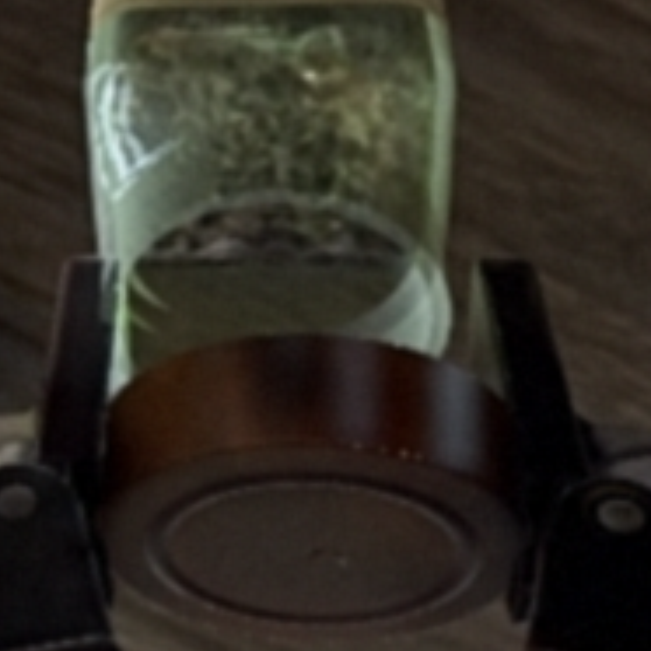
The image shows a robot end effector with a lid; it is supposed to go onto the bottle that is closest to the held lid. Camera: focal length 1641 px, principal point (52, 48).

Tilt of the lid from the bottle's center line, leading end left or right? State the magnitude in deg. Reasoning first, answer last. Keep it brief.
Leading end at (307, 448)
10 mm back along its center line: (309, 534)
If it were straight, that would be at (310, 524)
The difference has a component of 1.5 px left
At about 9.81 px/mm, that's 1.5 / 9.81 = 0.2 mm
Its rear end leans asin(0.2 / 10) = 1° that way, so its leading end points right
So: 1 degree right
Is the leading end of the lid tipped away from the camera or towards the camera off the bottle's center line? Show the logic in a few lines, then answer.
If it were straight, the lid would be seen about 50° from end-on
It's seen about 61° from end-on
Its rear end leans 61 - 50 = 11° away from the camera, so its leading end points towards the camera
So: towards
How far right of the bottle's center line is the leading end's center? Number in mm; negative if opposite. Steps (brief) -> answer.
Leading end at (307, 448), bottle at (273, 320)
Gap along the axis ≈ 11.3 mm
Pushed straight on, it lands at (303, 368)
Its miss has a component of 28.1 px right
Scale that way ≈ 9.02 px/mm
Offset = 28.1 / 9.02 = 3.1 mm
So: 3.1
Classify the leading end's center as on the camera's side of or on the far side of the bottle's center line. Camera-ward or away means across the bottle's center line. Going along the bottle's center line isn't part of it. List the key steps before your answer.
Leading end at (307, 448), bottle at (273, 320)
Gap along the axis ≈ 11.3 mm
Pushed straight on, it lands at (303, 368)
Its miss has a component of 48.6 px away from the camera
Scale that way ≈ 6.24 px/mm
Offset = 48.6 / 6.24 = 7.8 mm
So: far side
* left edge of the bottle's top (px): (98, 323)
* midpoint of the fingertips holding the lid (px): (296, 305)
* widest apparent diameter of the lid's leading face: 424 px
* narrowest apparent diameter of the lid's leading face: 212 px
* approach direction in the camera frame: [0.09, -0.59, 0.80]
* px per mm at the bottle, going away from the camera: 6.4
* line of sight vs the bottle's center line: 46 degrees
